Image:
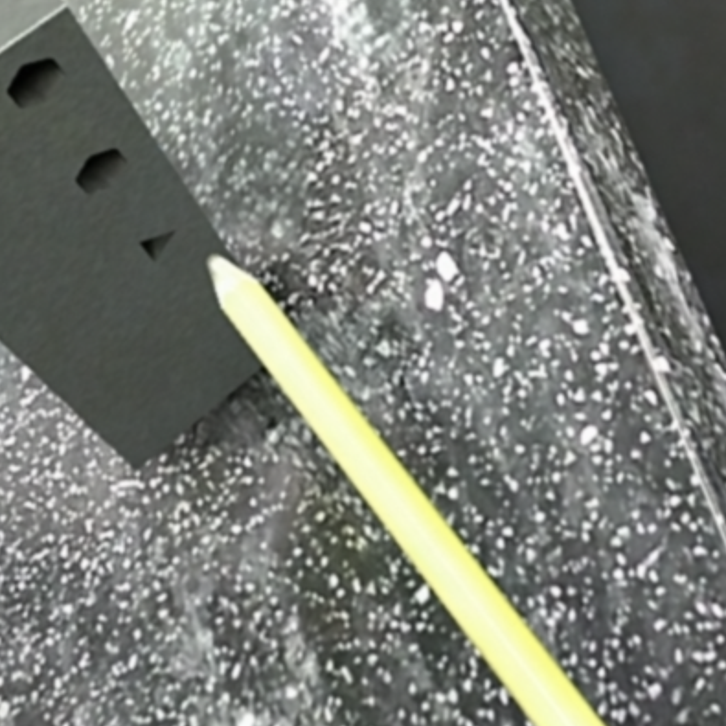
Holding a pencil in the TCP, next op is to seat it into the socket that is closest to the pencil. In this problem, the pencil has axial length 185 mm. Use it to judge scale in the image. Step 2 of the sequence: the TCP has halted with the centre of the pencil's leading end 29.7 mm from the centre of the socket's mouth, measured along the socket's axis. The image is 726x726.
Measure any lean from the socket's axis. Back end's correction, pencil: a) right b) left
a

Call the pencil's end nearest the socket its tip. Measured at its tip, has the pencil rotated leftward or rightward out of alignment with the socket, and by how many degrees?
Rightward, 4°

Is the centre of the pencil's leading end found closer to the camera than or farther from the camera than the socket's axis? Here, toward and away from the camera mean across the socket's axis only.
farther
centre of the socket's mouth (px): (101, 171)
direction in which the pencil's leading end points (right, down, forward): [-0.62, -0.59, 0.52]
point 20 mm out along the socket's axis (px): (158, 235)
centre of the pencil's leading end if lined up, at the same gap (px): (188, 268)
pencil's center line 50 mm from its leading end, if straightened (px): (384, 447)
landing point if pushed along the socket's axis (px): (124, 162)
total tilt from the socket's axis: 4 degrees
